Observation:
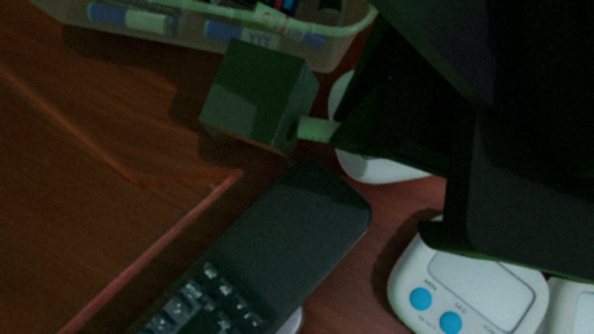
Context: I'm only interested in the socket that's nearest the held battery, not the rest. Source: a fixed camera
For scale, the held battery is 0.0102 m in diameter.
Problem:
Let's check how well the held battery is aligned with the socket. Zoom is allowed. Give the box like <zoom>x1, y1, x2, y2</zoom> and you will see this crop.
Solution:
<zoom>260, 70, 380, 190</zoom>
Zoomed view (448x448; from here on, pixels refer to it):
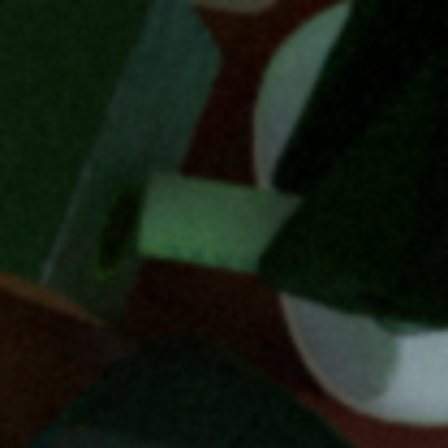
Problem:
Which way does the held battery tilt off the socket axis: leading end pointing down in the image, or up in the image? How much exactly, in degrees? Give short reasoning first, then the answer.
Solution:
Leading end at (142, 211)
10 mm back along its center line: (222, 224)
If it were straight, that would be at (216, 237)
The difference has a component of 13.8 px up in the image
At about 8.13 px/mm, that's 13.8 / 8.13 = 1.7 mm
Its rear end leans asin(1.7 / 10) = 10° that way, so its leading end points down in the image
Final answer: 10 degrees down
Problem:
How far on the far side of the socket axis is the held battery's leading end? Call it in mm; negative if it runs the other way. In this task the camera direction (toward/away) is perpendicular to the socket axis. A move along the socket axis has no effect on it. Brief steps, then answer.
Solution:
Leading end at (142, 211), socket at (118, 230)
Gap along the axis ≈ 2.0 mm
Pushed straight in, it lands at (128, 206)
Its miss has a component of 1.4 px away from the camera
Scale that way ≈ 2.5 px/mm
Offset = 1.4 / 2.5 = 0.6 mm
Final answer: 0.6
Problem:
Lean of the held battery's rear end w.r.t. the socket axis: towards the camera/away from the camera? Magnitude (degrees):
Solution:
13 degrees away
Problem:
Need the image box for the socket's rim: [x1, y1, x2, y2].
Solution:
[97, 186, 138, 273]
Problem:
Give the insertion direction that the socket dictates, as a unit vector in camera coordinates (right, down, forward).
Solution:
[-0.90, -0.34, 0.27]
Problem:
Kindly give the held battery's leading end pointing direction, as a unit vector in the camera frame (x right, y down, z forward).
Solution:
[-0.98, -0.17, 0.06]
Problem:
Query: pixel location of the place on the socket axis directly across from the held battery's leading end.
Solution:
(133, 235)
